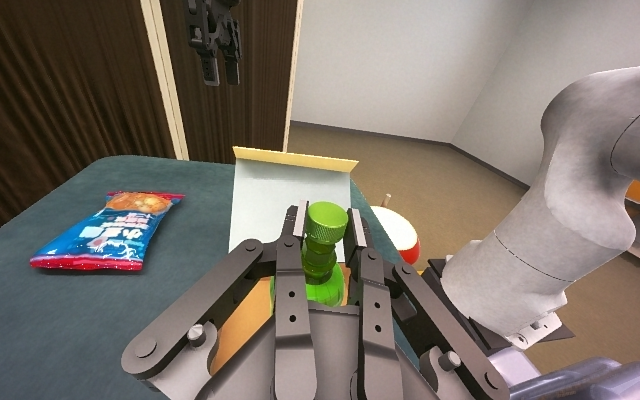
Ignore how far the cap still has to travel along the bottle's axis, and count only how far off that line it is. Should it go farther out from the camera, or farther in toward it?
Farther in toward the camera, 2 mm.
